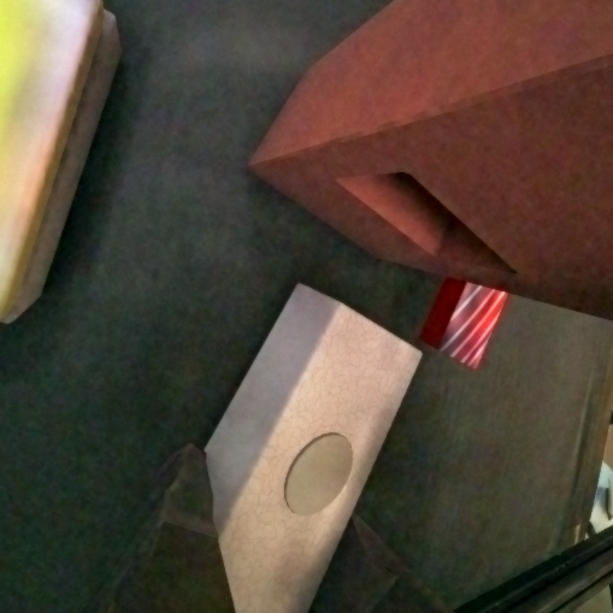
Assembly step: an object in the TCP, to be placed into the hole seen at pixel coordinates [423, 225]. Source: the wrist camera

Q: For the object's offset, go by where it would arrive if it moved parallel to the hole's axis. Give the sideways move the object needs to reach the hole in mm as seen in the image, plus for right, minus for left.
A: +3.7 mm

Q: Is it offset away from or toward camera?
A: Away

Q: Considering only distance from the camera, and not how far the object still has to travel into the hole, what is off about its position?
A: It is too far from the camera

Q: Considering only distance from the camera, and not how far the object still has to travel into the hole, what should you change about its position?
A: Move it closer to the camera

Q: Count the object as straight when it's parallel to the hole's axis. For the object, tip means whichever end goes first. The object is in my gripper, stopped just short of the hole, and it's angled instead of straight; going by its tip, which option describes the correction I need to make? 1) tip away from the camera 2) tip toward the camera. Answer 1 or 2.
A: 2

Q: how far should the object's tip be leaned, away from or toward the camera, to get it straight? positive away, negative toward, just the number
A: -3°

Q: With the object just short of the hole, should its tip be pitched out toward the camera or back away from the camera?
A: Out toward the camera
